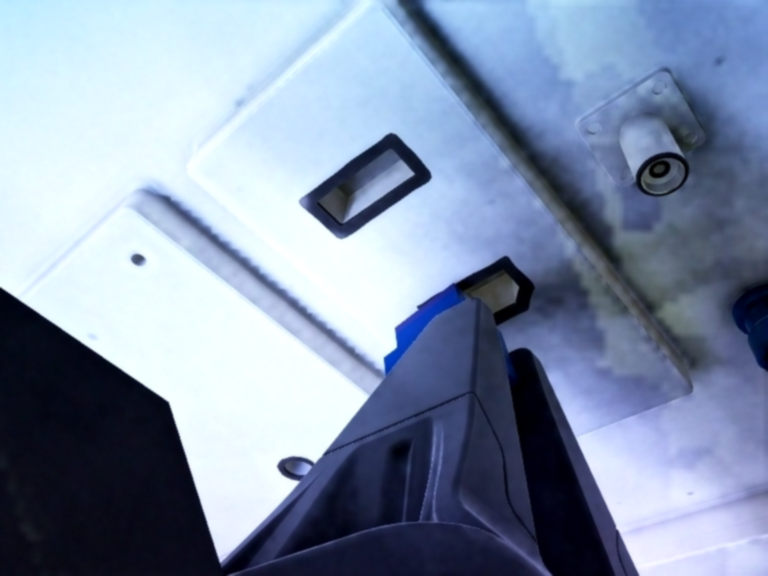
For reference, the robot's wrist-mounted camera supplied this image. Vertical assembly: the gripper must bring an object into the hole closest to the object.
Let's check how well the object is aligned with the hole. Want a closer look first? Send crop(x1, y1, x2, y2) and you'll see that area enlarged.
crop(340, 150, 590, 400)
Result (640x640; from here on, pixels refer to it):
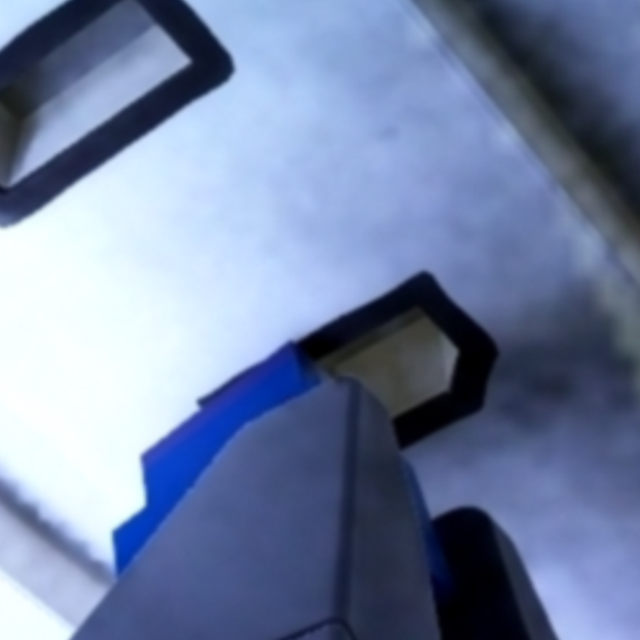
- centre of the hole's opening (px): (359, 392)
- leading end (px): (244, 426)
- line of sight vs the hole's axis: 43°
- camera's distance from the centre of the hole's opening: 14.0 cm
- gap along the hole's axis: 0.31 cm
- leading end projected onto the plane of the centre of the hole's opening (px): (245, 401)
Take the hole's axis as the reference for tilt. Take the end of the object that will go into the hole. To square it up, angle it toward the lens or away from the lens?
Toward the lens
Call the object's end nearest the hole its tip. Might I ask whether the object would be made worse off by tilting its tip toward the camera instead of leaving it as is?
No
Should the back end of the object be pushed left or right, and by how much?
Left, 9°
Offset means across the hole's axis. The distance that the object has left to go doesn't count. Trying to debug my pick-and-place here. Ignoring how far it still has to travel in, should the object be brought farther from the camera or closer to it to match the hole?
Closer
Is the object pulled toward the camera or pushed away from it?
pushed
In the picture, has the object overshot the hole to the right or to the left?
It has overshot to the left.
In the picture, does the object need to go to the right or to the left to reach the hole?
It needs to go to the right.
